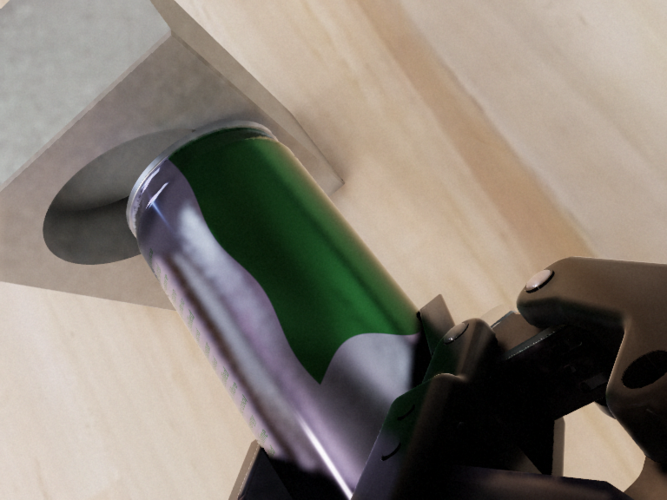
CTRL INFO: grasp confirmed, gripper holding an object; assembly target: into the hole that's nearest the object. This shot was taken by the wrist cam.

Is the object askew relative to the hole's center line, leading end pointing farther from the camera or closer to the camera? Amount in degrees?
Farther, 4°
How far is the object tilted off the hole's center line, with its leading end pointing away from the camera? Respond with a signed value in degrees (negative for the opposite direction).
4
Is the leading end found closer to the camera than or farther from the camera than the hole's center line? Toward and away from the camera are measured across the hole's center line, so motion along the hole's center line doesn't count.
Farther
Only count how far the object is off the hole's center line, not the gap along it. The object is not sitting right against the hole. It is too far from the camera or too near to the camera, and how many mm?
Too far from the camera, by 7 mm.
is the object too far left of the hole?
no
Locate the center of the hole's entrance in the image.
[142, 201]
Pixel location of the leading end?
[206, 186]
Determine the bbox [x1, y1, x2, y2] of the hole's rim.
[42, 128, 229, 264]
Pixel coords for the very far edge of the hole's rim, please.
[171, 238]
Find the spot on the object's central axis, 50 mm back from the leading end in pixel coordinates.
[297, 314]
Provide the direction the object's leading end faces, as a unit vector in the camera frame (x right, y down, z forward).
[-0.56, -0.72, 0.40]
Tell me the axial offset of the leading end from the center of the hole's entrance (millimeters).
3 mm
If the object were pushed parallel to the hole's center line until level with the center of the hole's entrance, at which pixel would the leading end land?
[202, 180]
